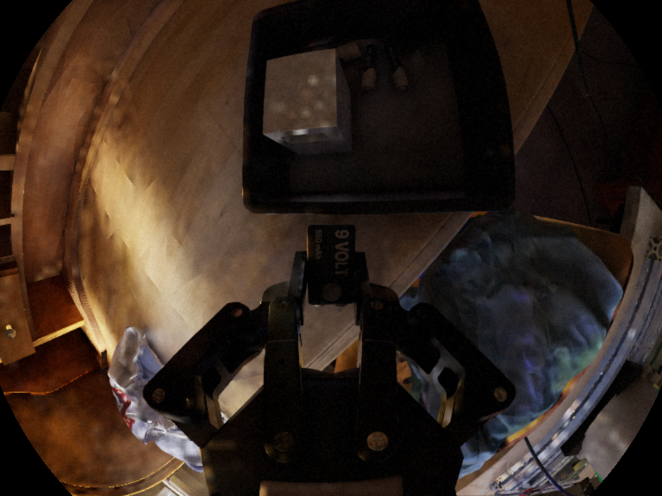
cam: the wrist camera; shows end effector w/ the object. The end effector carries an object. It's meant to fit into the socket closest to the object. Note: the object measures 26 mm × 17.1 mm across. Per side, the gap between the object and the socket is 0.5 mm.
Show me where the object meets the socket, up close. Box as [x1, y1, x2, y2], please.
[170, 90, 460, 380]
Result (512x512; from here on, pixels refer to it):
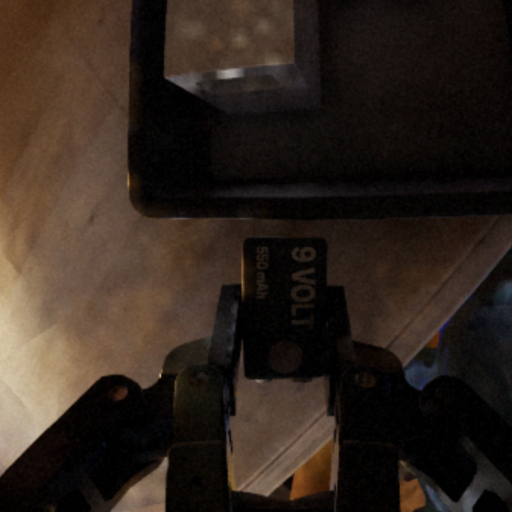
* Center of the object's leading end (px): (283, 236)
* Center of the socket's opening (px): (239, 85)
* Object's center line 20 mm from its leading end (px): (282, 298)
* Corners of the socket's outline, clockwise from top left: (193, 82), (271, 74), (283, 88), (212, 94)
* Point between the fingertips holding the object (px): (281, 309)
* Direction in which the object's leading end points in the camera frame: [0.01, -0.99, -0.15]
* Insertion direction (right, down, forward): [-0.01, -0.99, -0.17]
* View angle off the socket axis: 74 degrees
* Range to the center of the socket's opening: 15.6 cm
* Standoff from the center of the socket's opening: 52.5 mm
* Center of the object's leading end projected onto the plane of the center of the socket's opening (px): (281, 75)

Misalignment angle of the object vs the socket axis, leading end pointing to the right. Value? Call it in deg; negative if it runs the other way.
1

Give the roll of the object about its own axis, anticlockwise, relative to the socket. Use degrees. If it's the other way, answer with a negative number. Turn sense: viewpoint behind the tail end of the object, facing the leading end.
-18

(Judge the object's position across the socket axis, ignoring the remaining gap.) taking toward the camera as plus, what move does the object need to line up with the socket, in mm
-11.2 mm

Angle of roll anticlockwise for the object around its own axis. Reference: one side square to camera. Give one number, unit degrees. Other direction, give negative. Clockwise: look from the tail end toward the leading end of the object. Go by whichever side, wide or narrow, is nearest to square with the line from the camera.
-6

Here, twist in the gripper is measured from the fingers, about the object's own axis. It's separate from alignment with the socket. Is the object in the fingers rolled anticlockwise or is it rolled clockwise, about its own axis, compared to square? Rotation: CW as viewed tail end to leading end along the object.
Clockwise

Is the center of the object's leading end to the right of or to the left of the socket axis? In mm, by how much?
14.0 mm right

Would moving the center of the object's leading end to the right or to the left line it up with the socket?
Left
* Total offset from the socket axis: 17.9 mm
